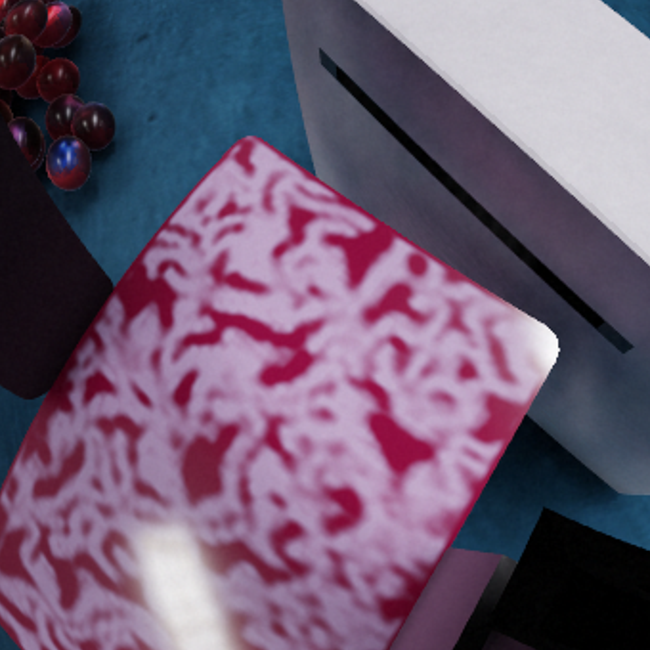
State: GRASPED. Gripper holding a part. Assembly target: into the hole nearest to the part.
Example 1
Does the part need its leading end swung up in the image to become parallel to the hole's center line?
No
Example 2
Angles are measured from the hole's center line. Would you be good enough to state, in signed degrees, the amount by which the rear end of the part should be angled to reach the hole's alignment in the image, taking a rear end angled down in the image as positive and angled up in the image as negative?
-11°
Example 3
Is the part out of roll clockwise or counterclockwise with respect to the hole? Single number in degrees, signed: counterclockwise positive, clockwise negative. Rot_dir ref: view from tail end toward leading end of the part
1
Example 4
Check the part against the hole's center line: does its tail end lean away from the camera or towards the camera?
Towards
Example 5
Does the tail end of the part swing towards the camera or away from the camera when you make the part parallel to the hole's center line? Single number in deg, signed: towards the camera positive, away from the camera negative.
-4
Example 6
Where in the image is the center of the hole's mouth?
(452, 186)
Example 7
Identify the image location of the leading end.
(388, 229)
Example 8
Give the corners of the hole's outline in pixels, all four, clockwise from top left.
(335, 64), (605, 321), (596, 328), (337, 79)
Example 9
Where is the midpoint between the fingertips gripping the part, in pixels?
(205, 483)
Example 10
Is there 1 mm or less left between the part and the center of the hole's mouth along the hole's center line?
No
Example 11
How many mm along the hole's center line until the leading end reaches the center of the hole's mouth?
11.8 mm
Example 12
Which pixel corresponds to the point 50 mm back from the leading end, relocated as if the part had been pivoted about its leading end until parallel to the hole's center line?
(132, 473)
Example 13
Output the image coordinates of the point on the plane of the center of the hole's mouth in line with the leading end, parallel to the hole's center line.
(448, 181)
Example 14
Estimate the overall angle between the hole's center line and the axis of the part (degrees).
12 degrees
